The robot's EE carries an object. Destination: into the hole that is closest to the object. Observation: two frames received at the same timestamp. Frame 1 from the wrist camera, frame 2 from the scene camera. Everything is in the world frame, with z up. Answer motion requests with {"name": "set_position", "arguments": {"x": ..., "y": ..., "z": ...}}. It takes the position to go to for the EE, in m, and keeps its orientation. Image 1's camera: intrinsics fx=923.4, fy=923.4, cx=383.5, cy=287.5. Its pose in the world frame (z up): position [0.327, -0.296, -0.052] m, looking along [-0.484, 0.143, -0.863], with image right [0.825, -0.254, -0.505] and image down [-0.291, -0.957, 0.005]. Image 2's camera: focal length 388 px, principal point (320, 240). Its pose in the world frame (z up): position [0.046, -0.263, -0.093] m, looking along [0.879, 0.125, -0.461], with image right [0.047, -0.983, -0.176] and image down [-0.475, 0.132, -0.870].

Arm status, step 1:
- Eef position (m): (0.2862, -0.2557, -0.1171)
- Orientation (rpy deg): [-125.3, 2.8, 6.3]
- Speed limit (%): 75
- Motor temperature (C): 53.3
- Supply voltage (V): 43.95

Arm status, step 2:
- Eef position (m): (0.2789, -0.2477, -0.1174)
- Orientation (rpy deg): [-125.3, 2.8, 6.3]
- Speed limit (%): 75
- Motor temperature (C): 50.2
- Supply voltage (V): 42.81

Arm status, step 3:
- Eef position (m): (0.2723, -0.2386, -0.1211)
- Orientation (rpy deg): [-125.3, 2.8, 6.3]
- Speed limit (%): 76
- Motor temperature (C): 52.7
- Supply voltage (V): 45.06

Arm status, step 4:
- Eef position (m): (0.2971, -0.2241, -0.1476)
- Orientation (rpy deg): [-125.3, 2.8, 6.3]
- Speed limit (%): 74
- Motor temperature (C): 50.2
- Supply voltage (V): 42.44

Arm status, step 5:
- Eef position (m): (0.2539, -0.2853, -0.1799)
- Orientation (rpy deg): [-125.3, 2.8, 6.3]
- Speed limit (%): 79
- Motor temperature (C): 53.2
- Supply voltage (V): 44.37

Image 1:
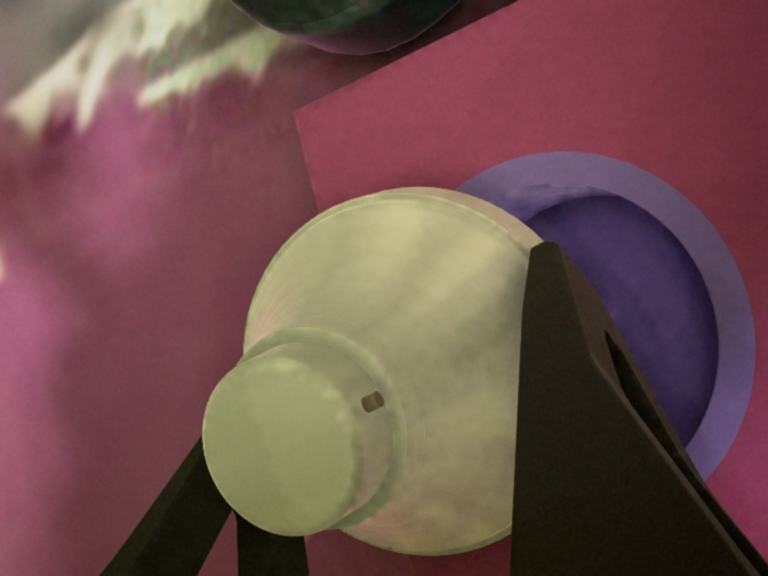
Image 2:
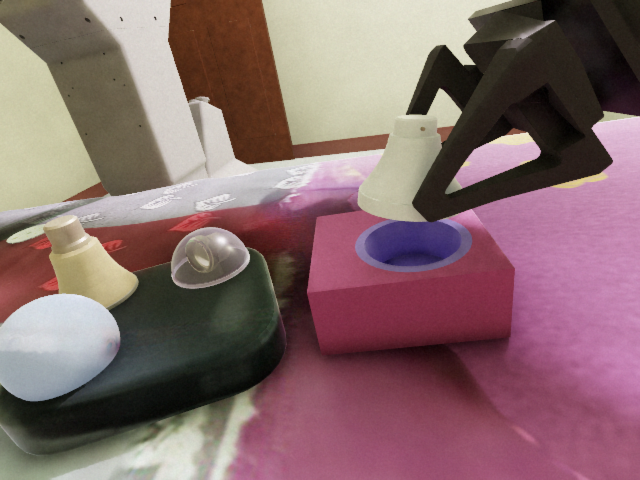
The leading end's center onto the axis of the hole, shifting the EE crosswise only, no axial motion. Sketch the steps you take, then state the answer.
Now at (0.2539, -0.2853, -0.1799)
Move by (0.0115, -0.0010, 0.0000)
x: 0.2539 + 0.0115 = 0.2654
y: -0.2853 - 0.0010 = -0.2863
z: -0.1799 + 0.0000 = -0.1799
Final answer: {"name": "set_position", "arguments": {"x": 0.2654, "y": -0.2863, "z": -0.1799}}
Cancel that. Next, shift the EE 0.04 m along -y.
{"name": "set_position", "arguments": {"x": 0.2539, "y": -0.3253, "z": -0.1799}}
